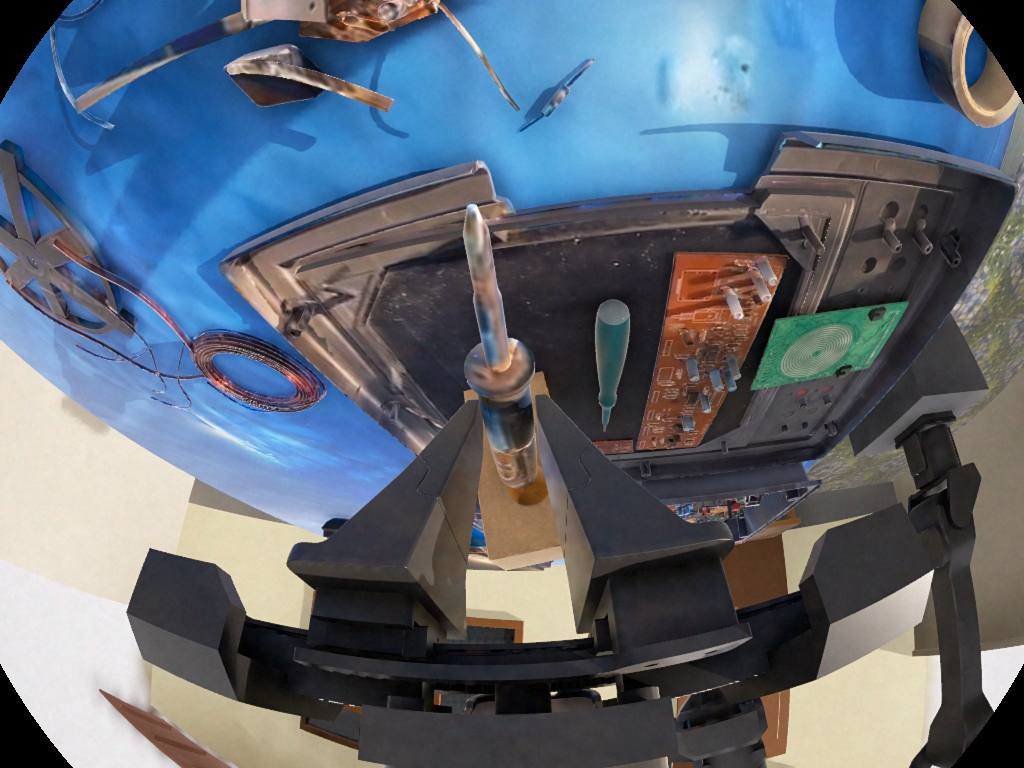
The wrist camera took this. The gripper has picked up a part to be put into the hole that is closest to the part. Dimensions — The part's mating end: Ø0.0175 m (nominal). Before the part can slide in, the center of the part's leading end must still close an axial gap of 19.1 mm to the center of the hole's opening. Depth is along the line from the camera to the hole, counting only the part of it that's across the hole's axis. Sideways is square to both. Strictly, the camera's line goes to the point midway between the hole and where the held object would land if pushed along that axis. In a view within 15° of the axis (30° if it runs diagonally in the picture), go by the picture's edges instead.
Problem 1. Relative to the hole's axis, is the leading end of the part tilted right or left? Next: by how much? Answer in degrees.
Left, 5.8 degrees
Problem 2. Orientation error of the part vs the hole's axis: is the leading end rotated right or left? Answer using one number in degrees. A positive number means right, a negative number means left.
-5.8
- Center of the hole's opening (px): (528, 484)
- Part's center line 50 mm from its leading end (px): (508, 417)
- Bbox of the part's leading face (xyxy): [499, 454, 537, 489]
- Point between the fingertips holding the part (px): (512, 403)
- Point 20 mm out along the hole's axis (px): (522, 470)
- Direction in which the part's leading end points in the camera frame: [0.08, 0.56, 0.83]
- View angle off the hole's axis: 20.2 degrees
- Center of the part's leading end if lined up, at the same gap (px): (522, 471)
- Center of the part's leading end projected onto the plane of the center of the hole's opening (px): (524, 485)
